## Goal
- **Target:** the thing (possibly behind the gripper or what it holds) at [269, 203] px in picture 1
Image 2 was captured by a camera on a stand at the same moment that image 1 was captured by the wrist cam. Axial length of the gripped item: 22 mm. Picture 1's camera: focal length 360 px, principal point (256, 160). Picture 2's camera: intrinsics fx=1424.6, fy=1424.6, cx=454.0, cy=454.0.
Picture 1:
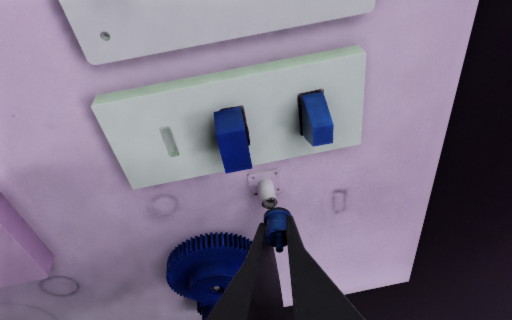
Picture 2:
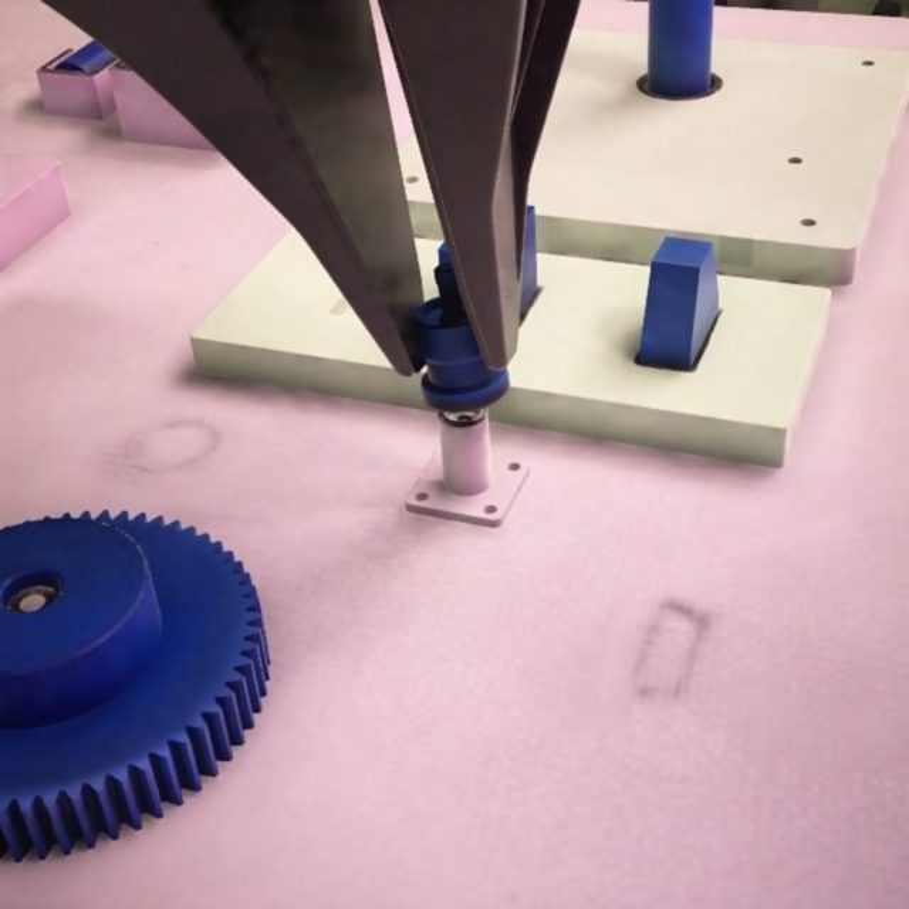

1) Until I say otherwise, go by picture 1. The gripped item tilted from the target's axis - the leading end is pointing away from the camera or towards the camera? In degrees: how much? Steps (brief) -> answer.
If it were straight, the gripped item would be seen about 49° from end-on
It's seen about 44° from end-on
Its back end leans 49 - 44 = 5° towards the camera, so its leading end points away from the camera
Final answer: away, 5 degrees

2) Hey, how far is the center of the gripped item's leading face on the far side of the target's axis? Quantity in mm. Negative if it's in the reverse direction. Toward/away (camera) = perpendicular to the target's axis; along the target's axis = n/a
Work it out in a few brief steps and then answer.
Picture 1: leading end at (277, 216), target at (269, 203)
Picture 2: leading end at (466, 392), target at (462, 410)
Let g be the gap along the axis, d the offset away from picture 1's camera, and s the offset to the right in picture 1
s ≈ 2.3 mm
In picture 1 it looks 7.4 mm out along the axis: 0.73 g + 0.68 d - 0.01 s = 7.4
In picture 2 it looks 2.8 mm out along the axis: 0.82 g - 0.53 d - 0.19 s = 2.8
Solving: g = 6.5 mm, d = 3.9 mm
Final answer: 3.9
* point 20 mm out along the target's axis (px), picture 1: (276, 233)
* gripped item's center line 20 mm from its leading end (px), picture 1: (279, 247)
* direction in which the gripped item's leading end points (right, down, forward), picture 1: [0.01, -0.58, 0.82]
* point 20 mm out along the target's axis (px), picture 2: (454, 306)
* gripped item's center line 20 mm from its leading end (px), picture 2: (446, 278)
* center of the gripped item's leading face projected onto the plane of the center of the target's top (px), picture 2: (469, 425)
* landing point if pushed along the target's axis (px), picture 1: (275, 207)
